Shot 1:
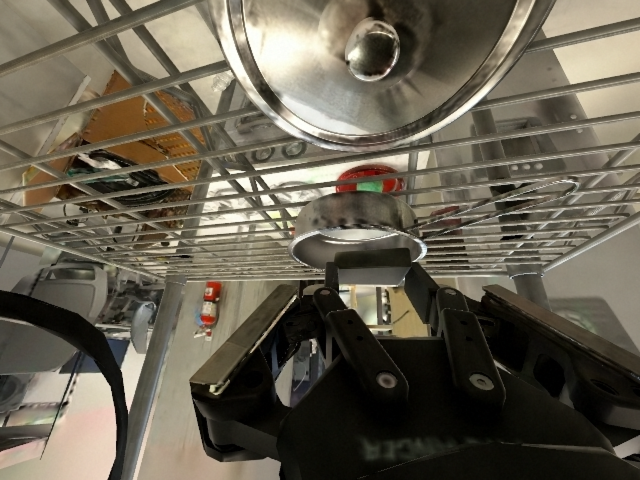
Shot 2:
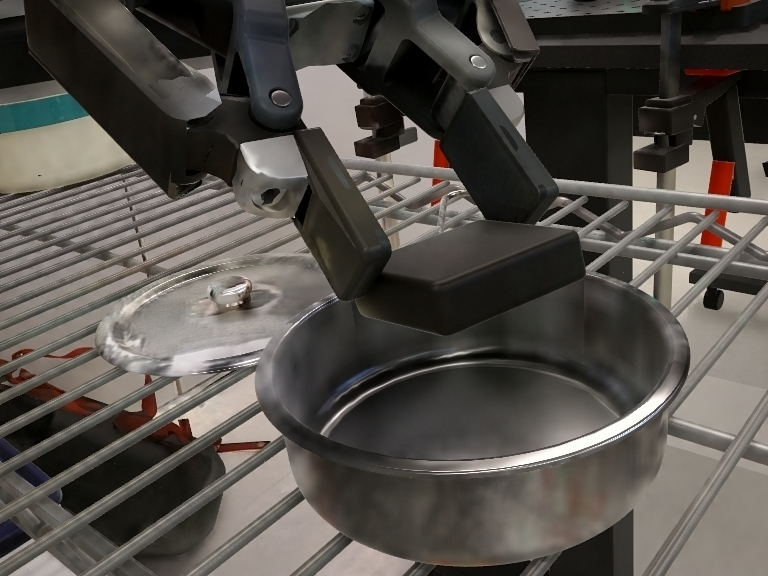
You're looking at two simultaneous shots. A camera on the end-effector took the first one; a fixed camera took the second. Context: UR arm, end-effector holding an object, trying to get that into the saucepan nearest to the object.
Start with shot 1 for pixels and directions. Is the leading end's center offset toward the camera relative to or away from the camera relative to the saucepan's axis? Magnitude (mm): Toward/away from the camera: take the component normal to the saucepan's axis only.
Toward, 6.5 mm
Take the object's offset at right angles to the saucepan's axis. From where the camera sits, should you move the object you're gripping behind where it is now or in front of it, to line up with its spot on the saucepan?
Behind
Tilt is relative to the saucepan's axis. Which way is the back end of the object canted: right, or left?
It's canted right.
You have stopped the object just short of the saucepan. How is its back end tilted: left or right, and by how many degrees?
Right, 3°
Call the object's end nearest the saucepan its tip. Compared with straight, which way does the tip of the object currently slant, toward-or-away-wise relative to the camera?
Away from the camera
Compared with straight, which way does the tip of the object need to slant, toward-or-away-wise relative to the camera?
Toward the camera
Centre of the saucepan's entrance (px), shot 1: (354, 256)
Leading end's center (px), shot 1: (370, 258)
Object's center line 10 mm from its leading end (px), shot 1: (372, 271)
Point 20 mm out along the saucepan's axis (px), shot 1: (355, 282)
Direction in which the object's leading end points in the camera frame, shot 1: [0.01, -0.87, 0.48]
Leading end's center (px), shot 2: (473, 299)
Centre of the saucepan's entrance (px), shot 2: (463, 339)
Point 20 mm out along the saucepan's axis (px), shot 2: (456, 261)
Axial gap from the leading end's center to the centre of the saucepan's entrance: 4.1 mm
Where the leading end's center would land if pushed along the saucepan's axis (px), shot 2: (474, 314)
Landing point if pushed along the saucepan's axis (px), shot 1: (370, 252)
